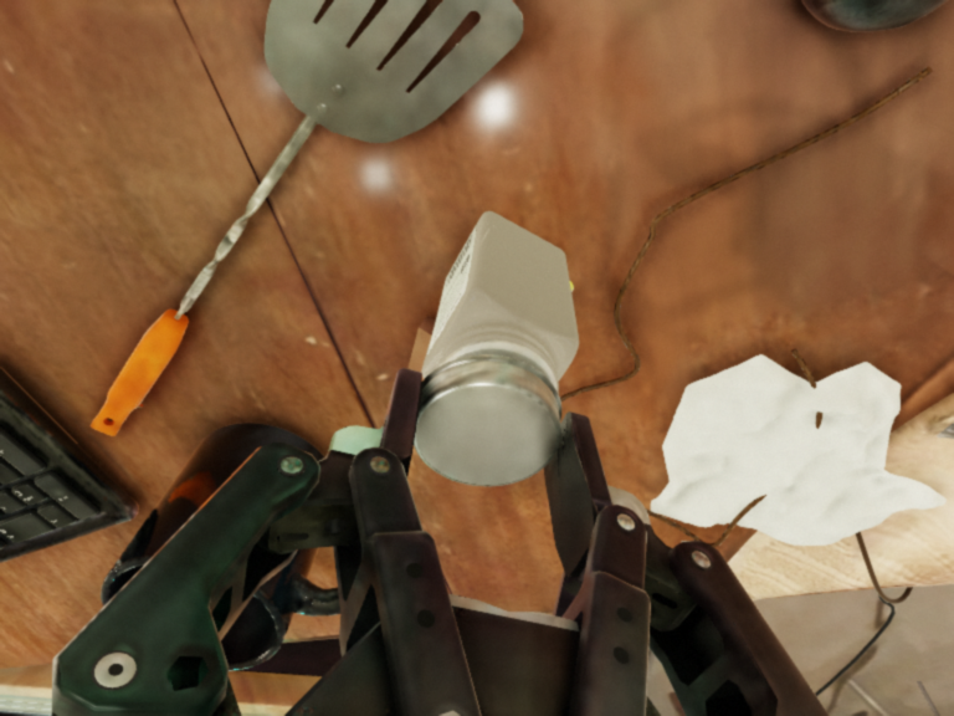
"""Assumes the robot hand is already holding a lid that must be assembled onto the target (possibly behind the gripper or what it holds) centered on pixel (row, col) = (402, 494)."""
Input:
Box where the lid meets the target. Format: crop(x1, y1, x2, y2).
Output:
crop(370, 290, 610, 530)
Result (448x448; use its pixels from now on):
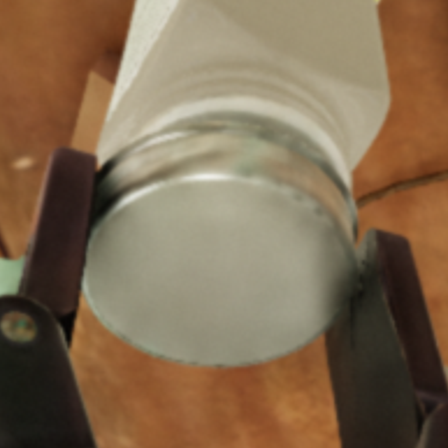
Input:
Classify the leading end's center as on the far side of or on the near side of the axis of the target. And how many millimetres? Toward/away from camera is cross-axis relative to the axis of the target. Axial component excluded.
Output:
near side, 0.4 mm
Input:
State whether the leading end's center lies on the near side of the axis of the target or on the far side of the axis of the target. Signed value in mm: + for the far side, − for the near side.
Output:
-0.4
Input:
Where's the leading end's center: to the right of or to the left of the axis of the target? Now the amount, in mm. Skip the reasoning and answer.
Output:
left, 1.9 mm
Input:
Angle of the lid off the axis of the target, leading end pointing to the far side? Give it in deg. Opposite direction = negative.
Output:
-6.2
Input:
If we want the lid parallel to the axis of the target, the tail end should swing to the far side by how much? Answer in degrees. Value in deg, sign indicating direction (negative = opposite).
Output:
-6.2
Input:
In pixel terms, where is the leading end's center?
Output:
(217, 228)
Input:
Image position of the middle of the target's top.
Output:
(231, 210)
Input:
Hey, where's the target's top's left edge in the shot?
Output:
(113, 198)
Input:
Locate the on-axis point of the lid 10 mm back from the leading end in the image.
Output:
(216, 273)
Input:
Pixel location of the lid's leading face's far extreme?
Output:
(207, 322)
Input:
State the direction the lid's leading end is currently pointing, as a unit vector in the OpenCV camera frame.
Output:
[0.03, -0.62, 0.79]
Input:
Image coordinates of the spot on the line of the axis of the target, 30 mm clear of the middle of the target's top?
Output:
(219, 334)
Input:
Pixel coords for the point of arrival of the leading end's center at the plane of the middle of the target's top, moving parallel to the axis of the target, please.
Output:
(220, 207)
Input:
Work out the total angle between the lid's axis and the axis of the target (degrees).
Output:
6.9 degrees
